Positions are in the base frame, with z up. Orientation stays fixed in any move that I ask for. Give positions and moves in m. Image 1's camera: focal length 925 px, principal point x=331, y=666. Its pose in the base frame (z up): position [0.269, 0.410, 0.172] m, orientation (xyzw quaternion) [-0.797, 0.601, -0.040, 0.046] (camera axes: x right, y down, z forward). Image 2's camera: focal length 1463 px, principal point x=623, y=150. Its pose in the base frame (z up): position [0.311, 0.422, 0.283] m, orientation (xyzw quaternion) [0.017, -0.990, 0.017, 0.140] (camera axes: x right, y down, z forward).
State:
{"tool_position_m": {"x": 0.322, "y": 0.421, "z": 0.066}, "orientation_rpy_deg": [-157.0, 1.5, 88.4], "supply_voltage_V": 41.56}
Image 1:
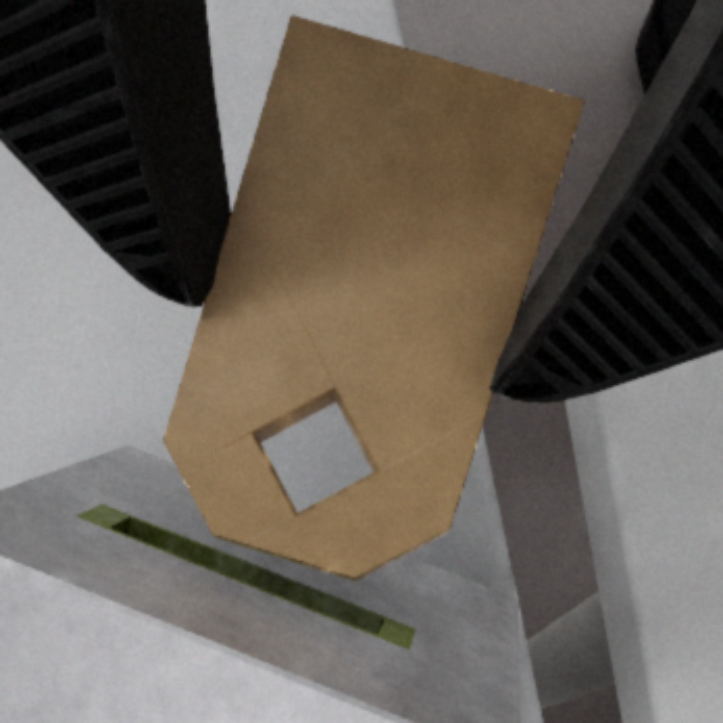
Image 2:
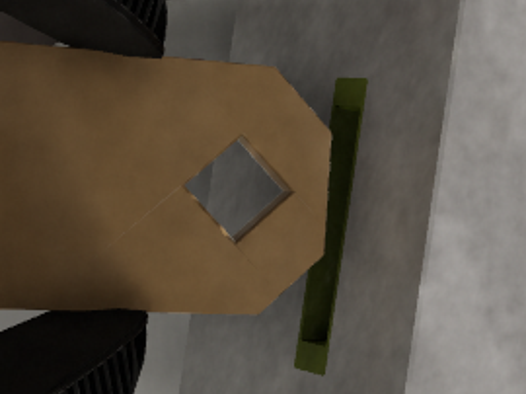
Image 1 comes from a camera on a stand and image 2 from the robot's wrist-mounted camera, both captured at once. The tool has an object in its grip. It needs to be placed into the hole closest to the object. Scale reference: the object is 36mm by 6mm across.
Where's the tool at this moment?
{"x": 0.322, "y": 0.421, "z": 0.066}

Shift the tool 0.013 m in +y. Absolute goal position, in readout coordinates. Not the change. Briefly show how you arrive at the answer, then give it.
Now at {"x": 0.322, "y": 0.421, "z": 0.066}
Move by {"x": 0.000, "y": 0.013, "z": 0.000}
x: 0.322 + 0.000 = 0.322
y: 0.421 + 0.013 = 0.434
z: 0.066 + 0.000 = 0.066
Final answer: {"x": 0.322, "y": 0.434, "z": 0.066}

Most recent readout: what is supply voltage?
41.56 V
